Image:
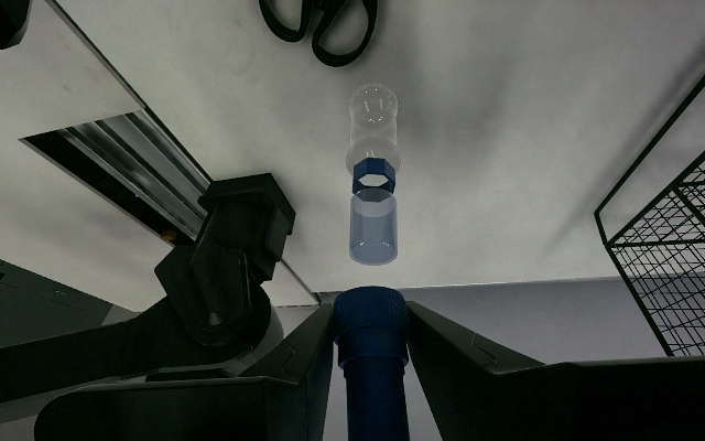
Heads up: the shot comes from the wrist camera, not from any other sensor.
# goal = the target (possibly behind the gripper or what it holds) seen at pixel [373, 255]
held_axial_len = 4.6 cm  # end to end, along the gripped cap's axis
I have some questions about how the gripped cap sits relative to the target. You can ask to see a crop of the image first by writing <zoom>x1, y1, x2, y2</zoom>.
<zoom>240, 151, 530, 441</zoom>
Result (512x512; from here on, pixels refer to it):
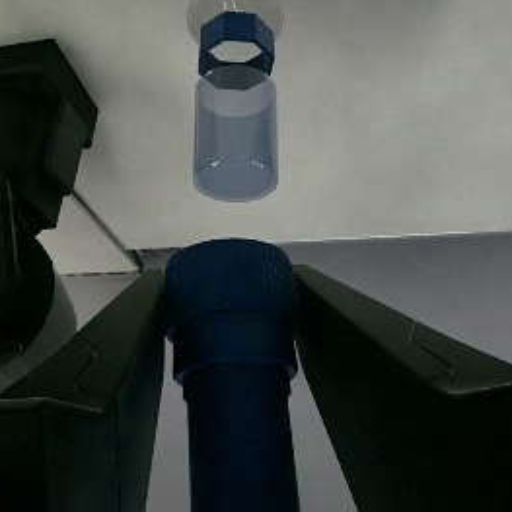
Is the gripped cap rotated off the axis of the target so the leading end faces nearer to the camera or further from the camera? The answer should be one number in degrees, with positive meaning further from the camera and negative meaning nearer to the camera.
5
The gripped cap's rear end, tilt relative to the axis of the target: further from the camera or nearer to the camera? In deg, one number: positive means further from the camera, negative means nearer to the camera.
-5
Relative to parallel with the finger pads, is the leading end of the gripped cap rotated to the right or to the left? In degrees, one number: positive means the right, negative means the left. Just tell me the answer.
1
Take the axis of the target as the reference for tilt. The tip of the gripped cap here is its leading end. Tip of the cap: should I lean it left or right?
Right.
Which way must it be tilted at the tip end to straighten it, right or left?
right
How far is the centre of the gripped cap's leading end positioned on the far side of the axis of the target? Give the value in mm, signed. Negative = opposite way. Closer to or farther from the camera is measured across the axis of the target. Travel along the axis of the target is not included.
3.2
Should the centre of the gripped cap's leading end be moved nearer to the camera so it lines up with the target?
Yes
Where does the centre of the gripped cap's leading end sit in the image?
(227, 268)
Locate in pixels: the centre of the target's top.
(235, 183)
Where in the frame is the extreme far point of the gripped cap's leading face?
(228, 294)
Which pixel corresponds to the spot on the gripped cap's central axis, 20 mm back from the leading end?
(234, 366)
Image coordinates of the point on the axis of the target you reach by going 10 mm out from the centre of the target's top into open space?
(235, 222)
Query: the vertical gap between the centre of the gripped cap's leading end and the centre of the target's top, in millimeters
19.5
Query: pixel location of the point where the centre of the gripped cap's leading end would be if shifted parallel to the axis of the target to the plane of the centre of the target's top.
(228, 190)
